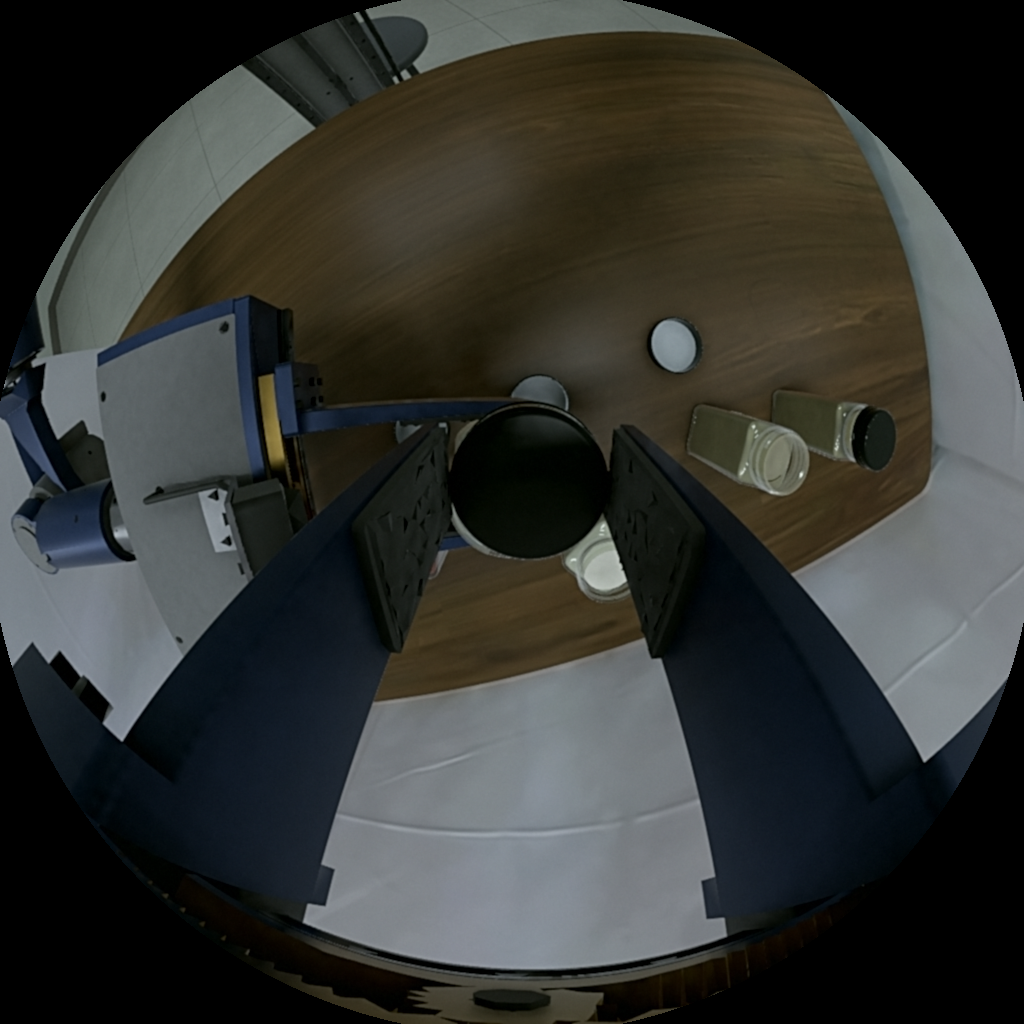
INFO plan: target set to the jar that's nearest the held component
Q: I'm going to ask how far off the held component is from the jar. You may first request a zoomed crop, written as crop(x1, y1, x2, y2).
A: crop(380, 310, 690, 620)
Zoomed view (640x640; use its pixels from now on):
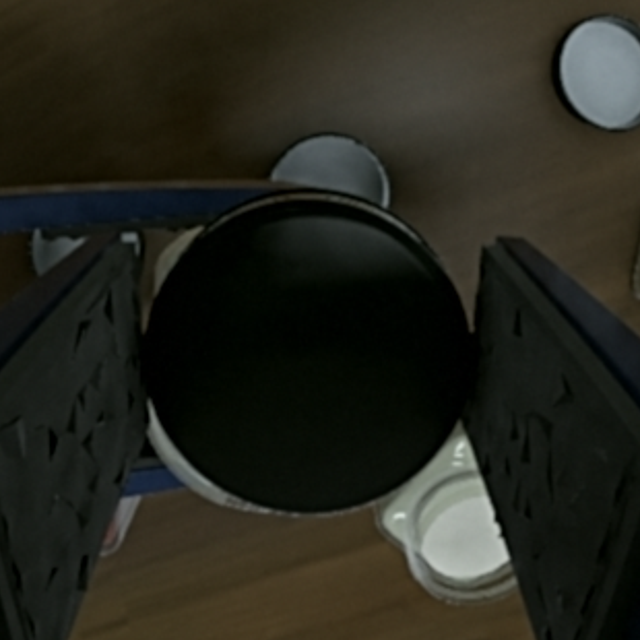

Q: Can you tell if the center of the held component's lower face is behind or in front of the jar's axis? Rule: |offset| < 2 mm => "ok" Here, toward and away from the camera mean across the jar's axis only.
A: in front
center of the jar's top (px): (264, 403)
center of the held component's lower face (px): (308, 342)
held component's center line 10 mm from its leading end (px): (307, 363)
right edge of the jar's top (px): (389, 418)
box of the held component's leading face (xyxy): [157, 188, 461, 481]
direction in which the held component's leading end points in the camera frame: [0.06, -0.35, 0.94]
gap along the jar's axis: 2.9 mm
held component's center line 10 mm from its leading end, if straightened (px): (308, 364)
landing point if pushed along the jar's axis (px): (308, 336)
